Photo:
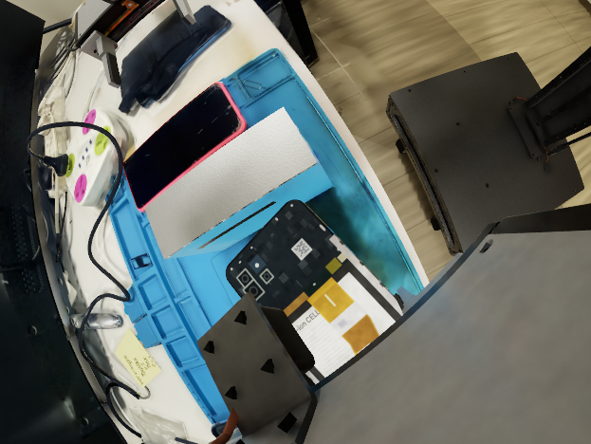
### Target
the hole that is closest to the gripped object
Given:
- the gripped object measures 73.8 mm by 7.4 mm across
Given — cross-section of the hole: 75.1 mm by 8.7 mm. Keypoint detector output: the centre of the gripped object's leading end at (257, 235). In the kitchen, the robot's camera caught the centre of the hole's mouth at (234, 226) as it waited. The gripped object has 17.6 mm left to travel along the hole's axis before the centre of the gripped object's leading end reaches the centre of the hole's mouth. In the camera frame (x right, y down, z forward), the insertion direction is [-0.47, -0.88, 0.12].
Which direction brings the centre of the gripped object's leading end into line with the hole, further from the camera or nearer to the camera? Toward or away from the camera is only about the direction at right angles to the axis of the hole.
further
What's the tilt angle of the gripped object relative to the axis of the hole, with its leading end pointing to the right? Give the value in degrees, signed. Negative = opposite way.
-12
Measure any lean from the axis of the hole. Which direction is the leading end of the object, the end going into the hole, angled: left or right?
left
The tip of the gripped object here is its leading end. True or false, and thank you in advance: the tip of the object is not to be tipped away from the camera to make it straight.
True
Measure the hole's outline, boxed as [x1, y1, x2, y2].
[195, 201, 276, 249]
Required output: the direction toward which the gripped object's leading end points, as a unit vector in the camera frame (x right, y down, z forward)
[-0.65, -0.69, 0.31]
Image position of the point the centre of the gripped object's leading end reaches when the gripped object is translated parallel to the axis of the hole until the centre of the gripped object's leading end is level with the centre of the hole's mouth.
(246, 212)
